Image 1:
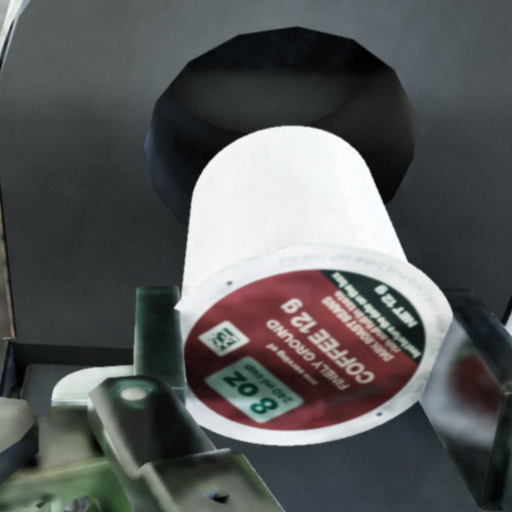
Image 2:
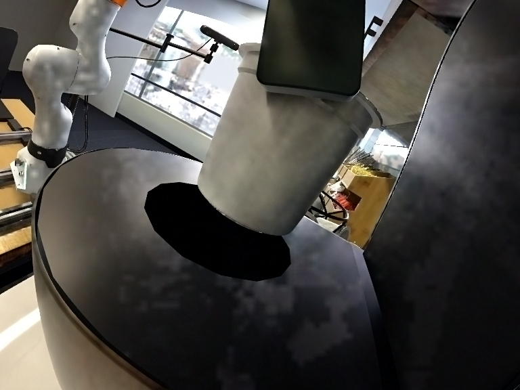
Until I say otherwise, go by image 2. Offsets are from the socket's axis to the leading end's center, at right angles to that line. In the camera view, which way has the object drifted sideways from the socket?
To the right
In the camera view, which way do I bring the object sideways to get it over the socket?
To the left
